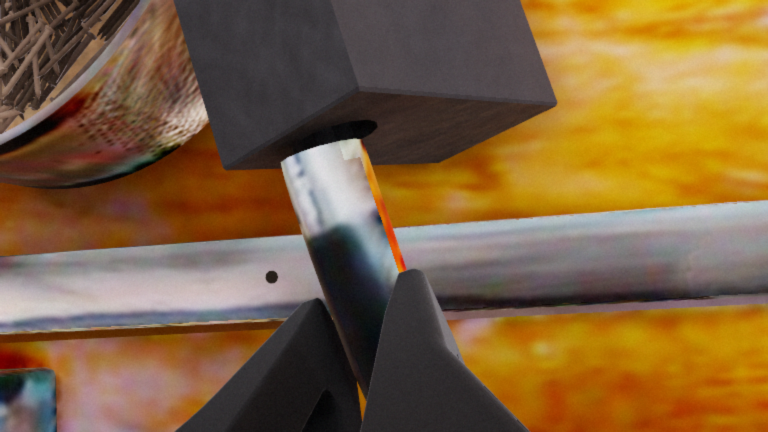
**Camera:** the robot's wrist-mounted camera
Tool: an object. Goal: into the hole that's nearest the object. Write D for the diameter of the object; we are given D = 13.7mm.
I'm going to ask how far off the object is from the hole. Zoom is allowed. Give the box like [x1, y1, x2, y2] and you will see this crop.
[210, 80, 510, 380]
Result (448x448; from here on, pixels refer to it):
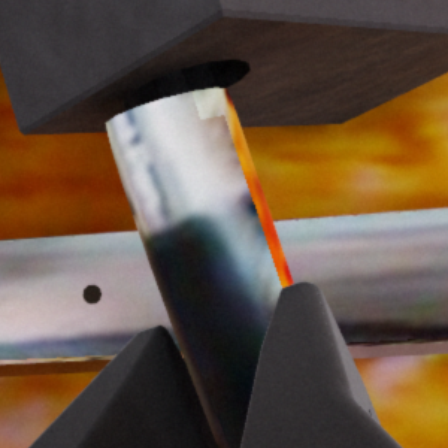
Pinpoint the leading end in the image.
[166, 105]
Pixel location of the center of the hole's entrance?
[186, 86]
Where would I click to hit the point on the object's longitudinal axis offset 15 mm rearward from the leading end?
[211, 243]
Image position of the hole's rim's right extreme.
[251, 66]
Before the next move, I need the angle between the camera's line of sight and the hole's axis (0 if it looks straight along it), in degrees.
75
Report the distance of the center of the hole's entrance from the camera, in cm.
13.4 cm
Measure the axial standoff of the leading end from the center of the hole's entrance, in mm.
2
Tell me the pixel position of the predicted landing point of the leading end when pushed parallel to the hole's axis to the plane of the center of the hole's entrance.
[159, 85]
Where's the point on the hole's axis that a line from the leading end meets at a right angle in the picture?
[193, 106]
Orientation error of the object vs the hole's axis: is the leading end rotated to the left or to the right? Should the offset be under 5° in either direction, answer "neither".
neither
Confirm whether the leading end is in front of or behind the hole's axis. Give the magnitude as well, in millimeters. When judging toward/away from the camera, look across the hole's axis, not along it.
4 mm in front
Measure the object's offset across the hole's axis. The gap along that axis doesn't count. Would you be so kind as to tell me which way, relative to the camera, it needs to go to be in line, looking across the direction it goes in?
Away from the camera
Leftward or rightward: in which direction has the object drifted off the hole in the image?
Leftward
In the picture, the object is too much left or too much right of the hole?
Too much left
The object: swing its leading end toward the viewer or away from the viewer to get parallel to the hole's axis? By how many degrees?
5° away
